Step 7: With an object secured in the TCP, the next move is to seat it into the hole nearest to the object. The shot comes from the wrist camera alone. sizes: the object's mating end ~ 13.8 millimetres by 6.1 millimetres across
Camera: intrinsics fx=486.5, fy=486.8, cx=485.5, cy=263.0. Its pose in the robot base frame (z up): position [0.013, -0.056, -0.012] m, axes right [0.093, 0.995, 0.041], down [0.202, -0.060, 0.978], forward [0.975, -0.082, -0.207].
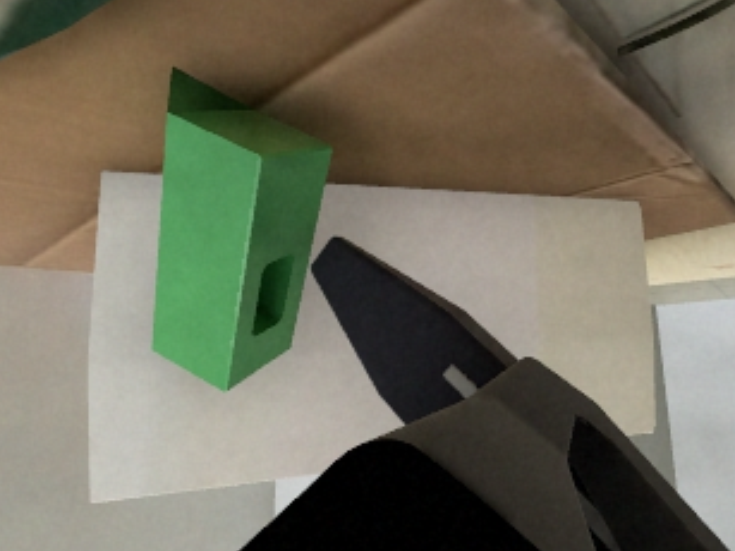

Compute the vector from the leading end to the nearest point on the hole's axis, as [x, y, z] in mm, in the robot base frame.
[4.1, -5.6, 10.1]

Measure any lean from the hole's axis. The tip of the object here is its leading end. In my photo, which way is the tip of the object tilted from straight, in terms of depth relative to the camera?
Away from the camera

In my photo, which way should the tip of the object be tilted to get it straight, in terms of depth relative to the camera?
Toward the camera

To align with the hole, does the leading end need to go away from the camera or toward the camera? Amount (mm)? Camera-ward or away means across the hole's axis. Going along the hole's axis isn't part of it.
away, 4.6 mm

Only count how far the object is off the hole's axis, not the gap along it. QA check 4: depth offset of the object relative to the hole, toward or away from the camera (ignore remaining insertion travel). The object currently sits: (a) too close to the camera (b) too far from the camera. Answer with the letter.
a

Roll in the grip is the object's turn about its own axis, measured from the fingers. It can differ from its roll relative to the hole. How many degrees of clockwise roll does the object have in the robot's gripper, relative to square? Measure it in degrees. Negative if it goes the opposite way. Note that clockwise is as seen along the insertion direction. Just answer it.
3

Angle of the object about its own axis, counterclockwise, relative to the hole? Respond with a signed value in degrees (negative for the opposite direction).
-16

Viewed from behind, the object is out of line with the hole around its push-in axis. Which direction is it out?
Clockwise

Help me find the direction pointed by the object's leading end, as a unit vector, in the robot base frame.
[0.05, -0.69, -0.72]

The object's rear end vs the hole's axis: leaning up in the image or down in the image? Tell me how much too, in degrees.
down, 17°

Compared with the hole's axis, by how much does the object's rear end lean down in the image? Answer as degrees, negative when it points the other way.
17

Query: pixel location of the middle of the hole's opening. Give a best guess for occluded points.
x=273, y=295

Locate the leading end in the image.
x=323, y=251

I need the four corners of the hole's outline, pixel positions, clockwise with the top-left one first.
x=263, y=265, x=295, y=252, x=281, y=321, x=250, y=339

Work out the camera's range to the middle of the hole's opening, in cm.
10.0 cm

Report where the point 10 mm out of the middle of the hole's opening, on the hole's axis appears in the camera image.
x=317, y=318

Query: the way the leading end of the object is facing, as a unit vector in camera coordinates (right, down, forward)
[-0.72, -0.65, 0.26]

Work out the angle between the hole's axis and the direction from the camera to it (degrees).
61°

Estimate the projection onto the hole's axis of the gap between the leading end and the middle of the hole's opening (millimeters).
6.6 mm

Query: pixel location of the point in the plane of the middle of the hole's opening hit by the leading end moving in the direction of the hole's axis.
x=293, y=236
